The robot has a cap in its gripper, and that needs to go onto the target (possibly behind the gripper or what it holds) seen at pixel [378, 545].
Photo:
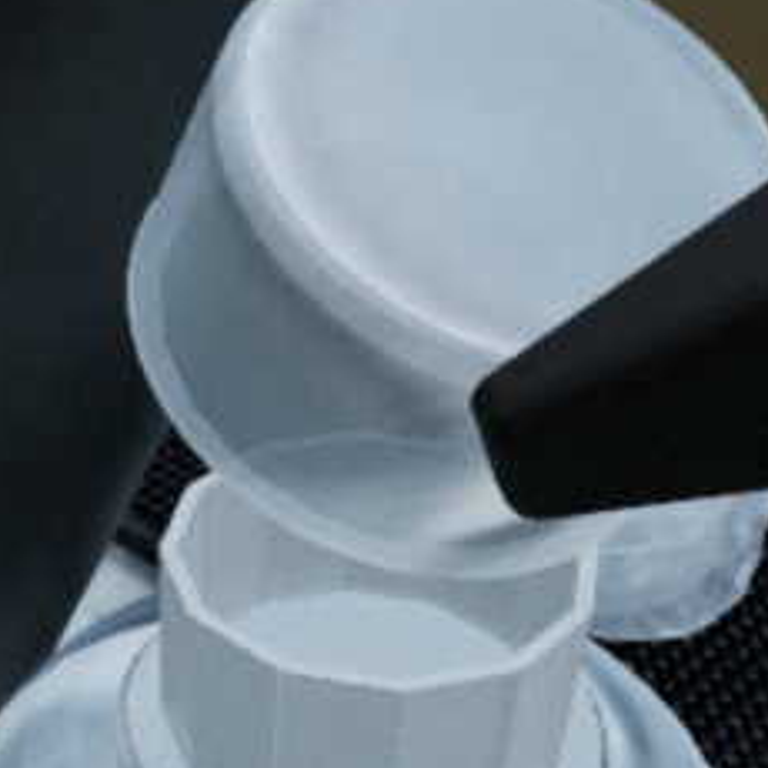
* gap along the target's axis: 20.0 mm
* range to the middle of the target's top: 12.8 cm
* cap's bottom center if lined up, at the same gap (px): (401, 328)
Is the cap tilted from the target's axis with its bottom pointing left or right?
left
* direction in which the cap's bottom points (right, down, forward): [-0.19, 0.45, 0.87]
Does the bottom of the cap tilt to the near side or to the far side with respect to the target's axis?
far side
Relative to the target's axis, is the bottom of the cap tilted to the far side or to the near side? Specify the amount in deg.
far side, 19.7°
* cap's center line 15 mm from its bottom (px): (485, 184)
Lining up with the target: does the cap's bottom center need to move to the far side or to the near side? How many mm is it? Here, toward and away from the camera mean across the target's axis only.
far side, 0.3 mm
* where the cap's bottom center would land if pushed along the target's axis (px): (382, 548)
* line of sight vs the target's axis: 54.3°
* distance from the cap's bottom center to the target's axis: 0.5 mm
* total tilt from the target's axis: 25.0°
